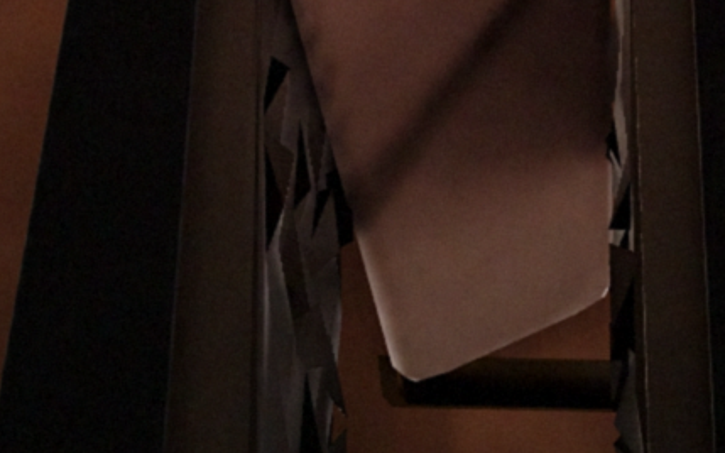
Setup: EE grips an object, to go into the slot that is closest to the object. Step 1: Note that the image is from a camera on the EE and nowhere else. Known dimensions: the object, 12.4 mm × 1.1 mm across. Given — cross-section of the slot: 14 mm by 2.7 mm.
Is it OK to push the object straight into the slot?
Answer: Not yet. Turn the object 27 deg clockwise, as seen from its rear end. Then guide it straight in.

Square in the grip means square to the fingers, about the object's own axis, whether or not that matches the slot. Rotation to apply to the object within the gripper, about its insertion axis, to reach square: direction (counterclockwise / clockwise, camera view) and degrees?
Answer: clockwise, 25°

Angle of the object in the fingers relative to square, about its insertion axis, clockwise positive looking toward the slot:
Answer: -25°

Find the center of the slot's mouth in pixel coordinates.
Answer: [518, 383]

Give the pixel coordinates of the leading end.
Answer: [508, 338]

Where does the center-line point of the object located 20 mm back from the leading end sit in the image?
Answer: [488, 186]

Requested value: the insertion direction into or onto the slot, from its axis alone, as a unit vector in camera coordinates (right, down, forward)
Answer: [0.08, 0.46, 0.88]

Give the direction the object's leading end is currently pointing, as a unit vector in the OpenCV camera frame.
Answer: [0.07, 0.46, 0.88]

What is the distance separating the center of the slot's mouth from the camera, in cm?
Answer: 12.5 cm

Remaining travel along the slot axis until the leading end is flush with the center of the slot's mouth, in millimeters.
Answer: 8.9 mm

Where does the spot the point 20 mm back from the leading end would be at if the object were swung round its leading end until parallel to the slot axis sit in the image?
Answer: [484, 185]

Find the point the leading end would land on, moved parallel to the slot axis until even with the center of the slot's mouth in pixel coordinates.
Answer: [517, 392]

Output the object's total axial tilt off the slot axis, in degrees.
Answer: 1
